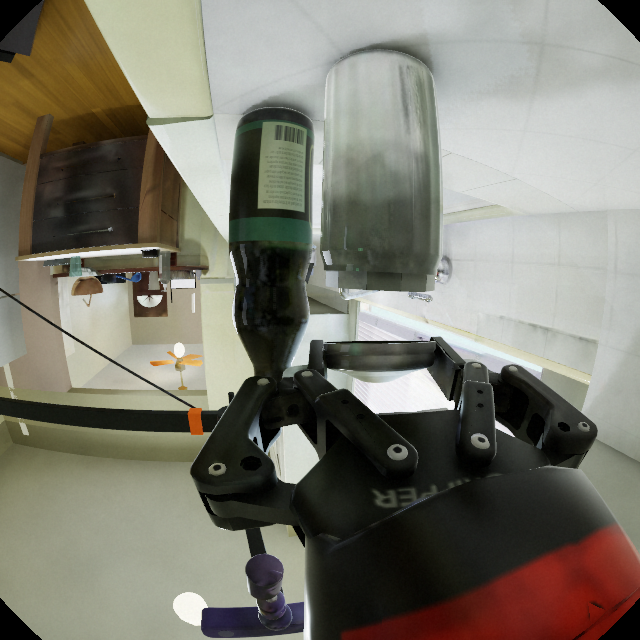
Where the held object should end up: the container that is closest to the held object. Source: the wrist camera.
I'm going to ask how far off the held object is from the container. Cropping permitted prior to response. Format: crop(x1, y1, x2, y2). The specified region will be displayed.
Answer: crop(280, 190, 500, 410)
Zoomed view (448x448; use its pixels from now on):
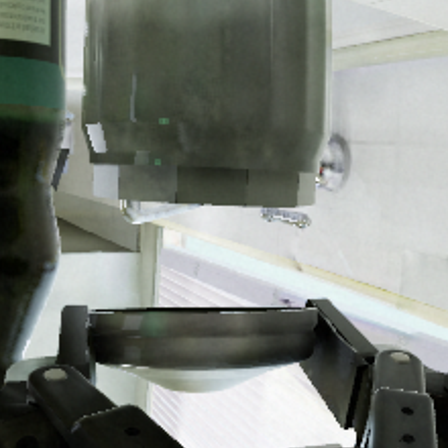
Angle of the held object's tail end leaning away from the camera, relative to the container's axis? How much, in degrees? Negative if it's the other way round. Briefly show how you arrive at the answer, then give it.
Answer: Leading end at [198, 309]
20 mm back along its center line: [198, 378]
If it were straight, that would be at [193, 375]
The difference has a component of 5.3 px toward the camera
At about 1.21 px/mm, that's 5.3 / 1.21 = 4.4 mm
Its tail end leans asin(4.4 / 20) = 13° that way, so its leading end points away from the camera
=> -13
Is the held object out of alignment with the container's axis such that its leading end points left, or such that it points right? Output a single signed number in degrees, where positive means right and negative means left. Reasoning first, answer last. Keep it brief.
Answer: Leading end at [198, 309]
20 mm back along its center line: [198, 378]
If it were straight, that would be at [193, 375]
The difference has a component of 5.6 px right
At about 3.42 px/mm, that's 5.6 / 3.42 = 1.6 mm
Its tail end leans asin(1.6 / 20) = 5° that way, so its leading end points left
=> -5
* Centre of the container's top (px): [203, 199]
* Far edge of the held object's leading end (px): [200, 306]
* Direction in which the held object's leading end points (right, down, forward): [-0.01, -1.00, 0.05]
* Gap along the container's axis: 31.3 mm
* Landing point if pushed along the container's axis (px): [205, 199]
